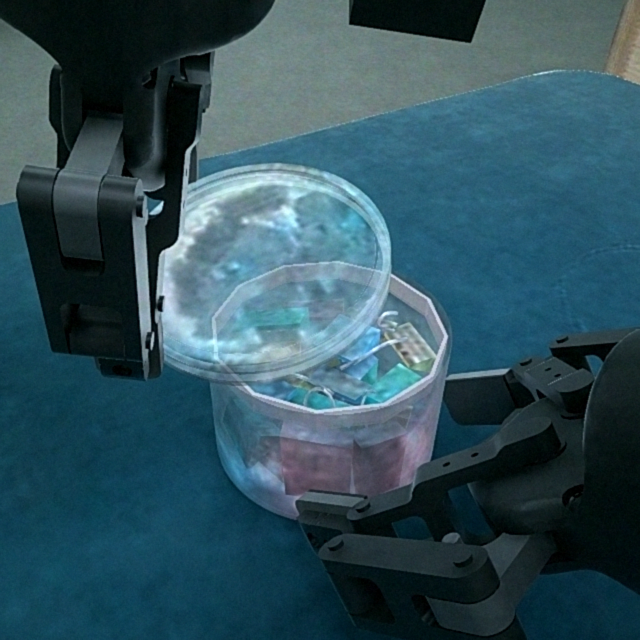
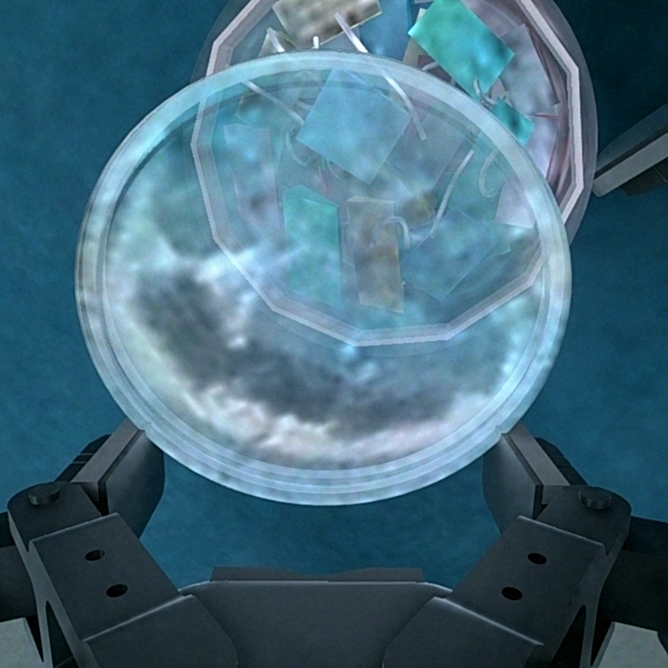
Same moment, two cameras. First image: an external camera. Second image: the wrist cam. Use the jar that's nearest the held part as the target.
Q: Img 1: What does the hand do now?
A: Tilt the held part's rear end 7° right and 13° away from the camera, pivoting on its leading end. Move the held part 2.69 cm right and 0.84 cm towards the camera. Then push it straight on.
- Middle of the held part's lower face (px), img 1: (259, 273)
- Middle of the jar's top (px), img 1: (328, 327)
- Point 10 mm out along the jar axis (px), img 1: (329, 307)
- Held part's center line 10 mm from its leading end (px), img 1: (255, 256)
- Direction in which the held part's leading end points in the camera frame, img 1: [0.10, 0.61, 0.79]
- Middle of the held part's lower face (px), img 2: (324, 298)
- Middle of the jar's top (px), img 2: (374, 164)
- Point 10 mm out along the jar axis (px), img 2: (365, 168)
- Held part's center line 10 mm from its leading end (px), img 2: (323, 317)
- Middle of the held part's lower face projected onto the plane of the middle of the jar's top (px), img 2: (344, 274)
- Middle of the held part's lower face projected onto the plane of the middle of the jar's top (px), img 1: (261, 314)
